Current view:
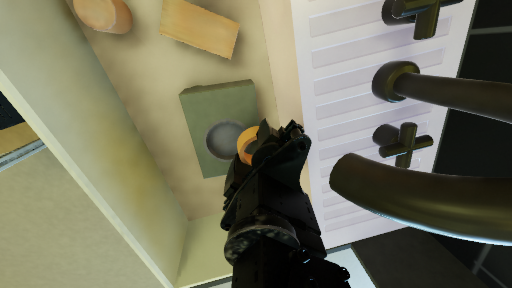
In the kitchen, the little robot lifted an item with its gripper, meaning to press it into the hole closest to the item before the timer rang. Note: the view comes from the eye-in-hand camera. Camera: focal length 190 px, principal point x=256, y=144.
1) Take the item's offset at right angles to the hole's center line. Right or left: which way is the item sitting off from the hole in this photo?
right
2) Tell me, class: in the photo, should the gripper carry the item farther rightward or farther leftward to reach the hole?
It should carry it farther leftward.
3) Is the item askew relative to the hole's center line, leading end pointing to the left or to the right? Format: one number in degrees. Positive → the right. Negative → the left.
-4
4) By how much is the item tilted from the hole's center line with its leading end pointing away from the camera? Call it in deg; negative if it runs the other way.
-12
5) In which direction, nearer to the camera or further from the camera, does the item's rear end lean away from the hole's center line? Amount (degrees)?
Further, 12 degrees
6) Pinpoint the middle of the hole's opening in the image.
x=227, y=141
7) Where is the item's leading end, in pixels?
x=256, y=142
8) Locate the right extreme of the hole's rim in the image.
x=248, y=138
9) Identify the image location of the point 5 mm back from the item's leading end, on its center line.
x=257, y=145
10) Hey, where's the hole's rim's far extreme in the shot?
x=231, y=159
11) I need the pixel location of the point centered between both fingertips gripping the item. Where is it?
x=257, y=145
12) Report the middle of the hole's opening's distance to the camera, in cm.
20.4 cm
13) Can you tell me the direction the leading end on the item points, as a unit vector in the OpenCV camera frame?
[-0.22, -0.59, 0.77]
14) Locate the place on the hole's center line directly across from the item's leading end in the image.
x=227, y=145
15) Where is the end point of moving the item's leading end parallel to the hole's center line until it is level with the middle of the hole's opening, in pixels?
x=255, y=138
